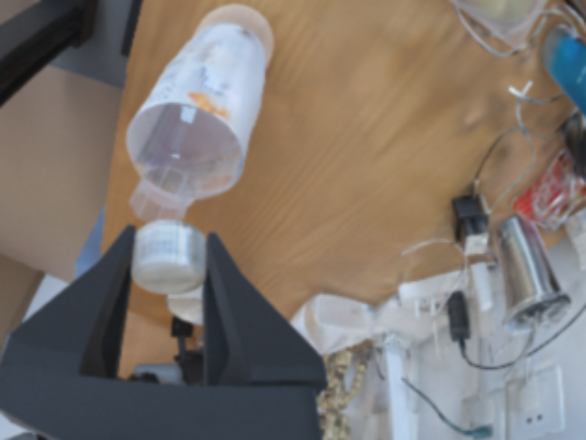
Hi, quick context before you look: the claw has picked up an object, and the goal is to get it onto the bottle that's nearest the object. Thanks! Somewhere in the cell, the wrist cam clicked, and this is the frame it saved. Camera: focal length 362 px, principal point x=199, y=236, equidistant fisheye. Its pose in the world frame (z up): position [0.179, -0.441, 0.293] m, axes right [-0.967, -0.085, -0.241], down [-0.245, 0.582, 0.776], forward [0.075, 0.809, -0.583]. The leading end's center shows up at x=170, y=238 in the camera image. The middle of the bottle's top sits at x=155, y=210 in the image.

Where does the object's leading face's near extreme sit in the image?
x=178, y=219

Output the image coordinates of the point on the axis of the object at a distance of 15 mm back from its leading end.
x=168, y=270

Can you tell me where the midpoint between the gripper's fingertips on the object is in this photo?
x=170, y=239

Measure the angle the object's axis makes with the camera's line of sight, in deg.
55.5°

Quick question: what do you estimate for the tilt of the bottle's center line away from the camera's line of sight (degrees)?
52.8°

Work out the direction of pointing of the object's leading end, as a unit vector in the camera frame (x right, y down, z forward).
[-0.01, -0.82, 0.57]

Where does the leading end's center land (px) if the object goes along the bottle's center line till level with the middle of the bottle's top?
x=175, y=223

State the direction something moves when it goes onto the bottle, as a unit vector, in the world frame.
[0.00, 0.00, -1.00]

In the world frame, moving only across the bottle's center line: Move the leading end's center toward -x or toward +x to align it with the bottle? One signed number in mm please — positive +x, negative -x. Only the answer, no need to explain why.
9.0

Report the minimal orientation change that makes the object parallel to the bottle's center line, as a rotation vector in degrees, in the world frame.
[1, 15, 0]

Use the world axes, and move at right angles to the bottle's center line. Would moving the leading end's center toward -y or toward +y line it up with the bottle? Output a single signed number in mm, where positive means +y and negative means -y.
-5.1

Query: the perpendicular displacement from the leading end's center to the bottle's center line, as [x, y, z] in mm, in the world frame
[9.0, -5.1, 0.0]

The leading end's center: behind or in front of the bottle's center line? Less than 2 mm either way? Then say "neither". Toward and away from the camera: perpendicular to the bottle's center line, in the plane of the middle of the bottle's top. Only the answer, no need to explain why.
Behind
